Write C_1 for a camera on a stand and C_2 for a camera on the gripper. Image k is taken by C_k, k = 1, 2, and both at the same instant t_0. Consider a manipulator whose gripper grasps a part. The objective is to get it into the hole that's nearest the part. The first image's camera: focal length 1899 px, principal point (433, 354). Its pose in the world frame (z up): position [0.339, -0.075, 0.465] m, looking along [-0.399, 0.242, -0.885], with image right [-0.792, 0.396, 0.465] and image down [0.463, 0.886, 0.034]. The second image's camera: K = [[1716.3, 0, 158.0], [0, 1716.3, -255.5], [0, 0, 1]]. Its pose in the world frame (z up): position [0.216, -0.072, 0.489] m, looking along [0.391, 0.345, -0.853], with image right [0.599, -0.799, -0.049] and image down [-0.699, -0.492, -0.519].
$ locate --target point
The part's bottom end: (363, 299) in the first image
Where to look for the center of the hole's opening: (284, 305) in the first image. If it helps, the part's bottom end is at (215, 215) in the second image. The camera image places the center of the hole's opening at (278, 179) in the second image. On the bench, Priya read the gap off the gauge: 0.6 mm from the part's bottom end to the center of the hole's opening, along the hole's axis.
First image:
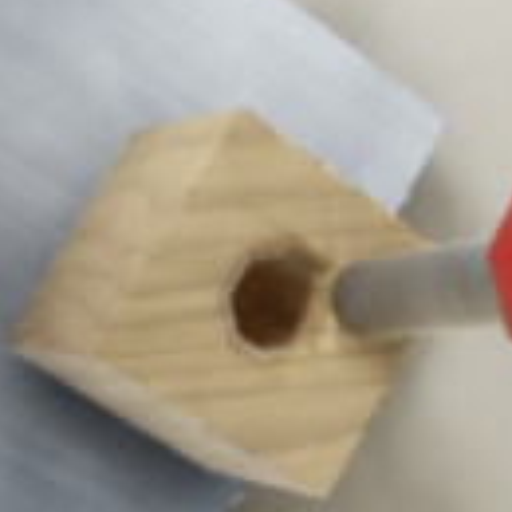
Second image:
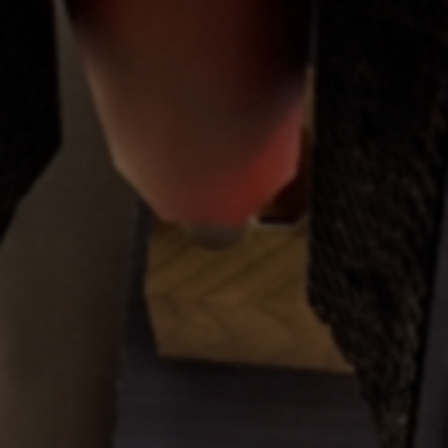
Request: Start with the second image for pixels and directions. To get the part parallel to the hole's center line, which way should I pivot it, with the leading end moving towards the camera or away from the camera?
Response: Towards
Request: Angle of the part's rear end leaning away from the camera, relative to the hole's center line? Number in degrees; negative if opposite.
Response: -5
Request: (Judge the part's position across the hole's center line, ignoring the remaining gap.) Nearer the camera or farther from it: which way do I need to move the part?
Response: Farther from it.
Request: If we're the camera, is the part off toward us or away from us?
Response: toward us
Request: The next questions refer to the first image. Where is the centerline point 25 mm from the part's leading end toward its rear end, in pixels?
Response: (485, 282)
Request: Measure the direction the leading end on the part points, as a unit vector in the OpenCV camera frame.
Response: [-0.50, 0.04, 0.87]
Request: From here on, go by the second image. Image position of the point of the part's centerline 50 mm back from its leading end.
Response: (204, 108)
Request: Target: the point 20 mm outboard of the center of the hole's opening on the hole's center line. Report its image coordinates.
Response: (280, 125)
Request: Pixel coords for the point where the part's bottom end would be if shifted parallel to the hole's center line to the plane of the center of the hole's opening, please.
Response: (215, 216)
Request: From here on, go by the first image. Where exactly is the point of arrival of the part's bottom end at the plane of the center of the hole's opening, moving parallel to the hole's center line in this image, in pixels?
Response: (361, 299)
